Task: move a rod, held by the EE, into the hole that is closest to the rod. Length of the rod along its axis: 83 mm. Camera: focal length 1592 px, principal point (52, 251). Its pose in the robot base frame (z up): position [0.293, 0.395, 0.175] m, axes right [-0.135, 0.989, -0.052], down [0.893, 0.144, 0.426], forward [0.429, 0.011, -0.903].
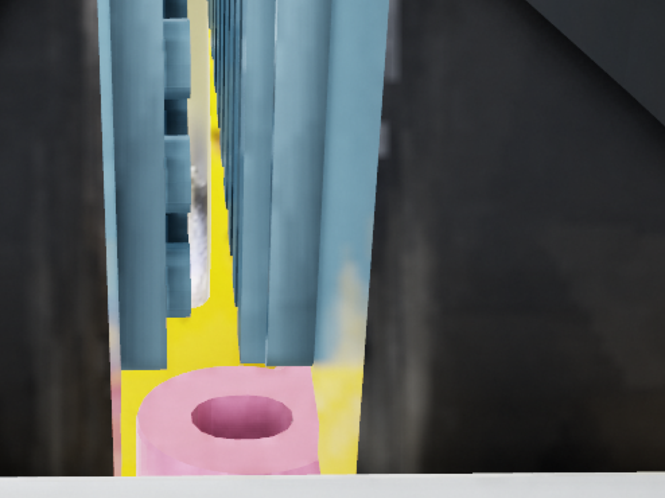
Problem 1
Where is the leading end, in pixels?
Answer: (189, 299)
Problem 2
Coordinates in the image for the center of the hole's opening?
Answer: (242, 416)
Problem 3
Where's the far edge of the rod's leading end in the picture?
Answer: (190, 288)
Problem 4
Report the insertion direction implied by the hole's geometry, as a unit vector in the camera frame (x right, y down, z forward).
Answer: [0.03, 0.90, 0.43]
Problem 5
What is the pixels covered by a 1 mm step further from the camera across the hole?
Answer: 5.7
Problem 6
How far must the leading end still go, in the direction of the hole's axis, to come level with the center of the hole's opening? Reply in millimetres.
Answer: 13.5 mm
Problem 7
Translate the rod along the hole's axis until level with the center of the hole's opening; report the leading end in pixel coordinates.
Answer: (188, 434)
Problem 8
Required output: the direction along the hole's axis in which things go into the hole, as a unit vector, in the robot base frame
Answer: [0.99, 0.16, 0.00]
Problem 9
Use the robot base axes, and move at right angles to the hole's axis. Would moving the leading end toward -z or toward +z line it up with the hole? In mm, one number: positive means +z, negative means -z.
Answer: -3.1
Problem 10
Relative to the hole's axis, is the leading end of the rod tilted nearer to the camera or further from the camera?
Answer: Further
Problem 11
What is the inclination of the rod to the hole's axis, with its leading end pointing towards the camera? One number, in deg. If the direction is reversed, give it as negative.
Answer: -7
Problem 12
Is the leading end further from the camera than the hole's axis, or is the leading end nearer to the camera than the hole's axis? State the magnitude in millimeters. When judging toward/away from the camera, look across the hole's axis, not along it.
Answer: 3.3 mm nearer
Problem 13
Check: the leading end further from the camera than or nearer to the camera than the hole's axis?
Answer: Nearer
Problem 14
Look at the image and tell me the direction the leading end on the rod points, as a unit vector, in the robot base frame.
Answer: [0.98, 0.16, -0.13]
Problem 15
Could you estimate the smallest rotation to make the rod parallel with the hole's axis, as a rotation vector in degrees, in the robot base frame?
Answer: [1, -7, 0]
